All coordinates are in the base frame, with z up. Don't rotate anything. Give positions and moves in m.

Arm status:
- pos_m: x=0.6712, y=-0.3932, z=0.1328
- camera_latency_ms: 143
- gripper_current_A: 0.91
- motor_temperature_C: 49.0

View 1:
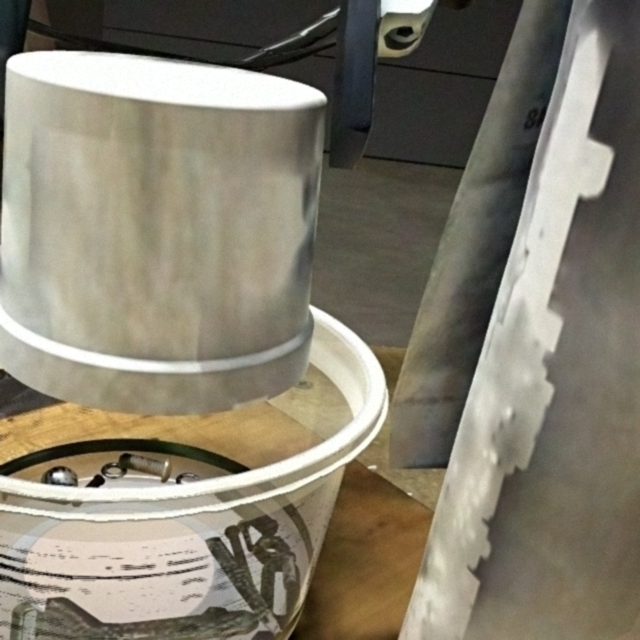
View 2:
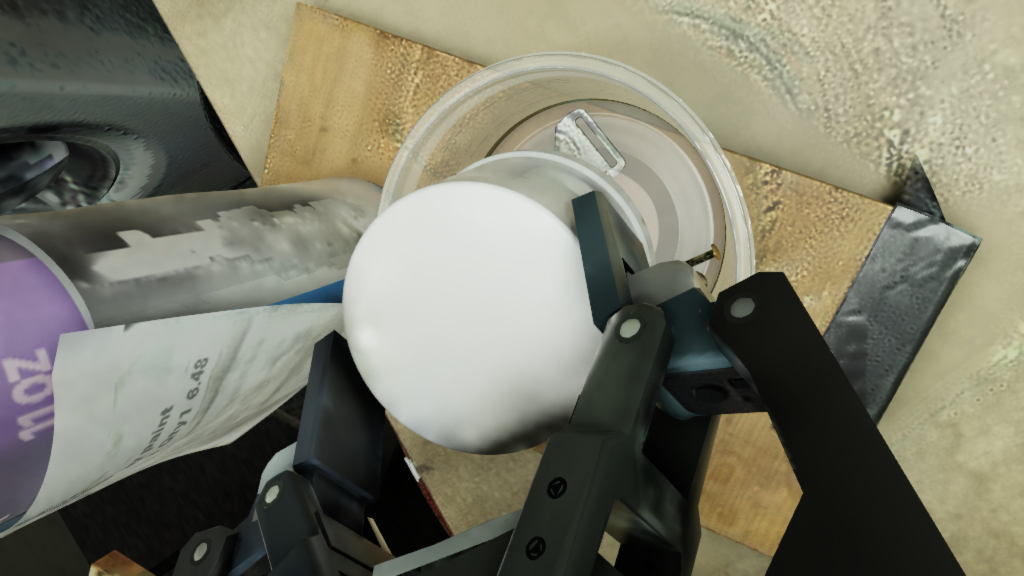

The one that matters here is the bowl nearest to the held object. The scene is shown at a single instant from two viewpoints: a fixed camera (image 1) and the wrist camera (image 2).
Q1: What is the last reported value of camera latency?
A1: 143 ms
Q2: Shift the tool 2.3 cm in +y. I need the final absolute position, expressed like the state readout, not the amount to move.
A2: x=0.6712, y=-0.3702, z=0.1328
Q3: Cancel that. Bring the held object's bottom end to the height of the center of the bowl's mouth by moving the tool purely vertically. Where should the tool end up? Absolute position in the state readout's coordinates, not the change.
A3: x=0.6712, y=-0.3932, z=0.1303
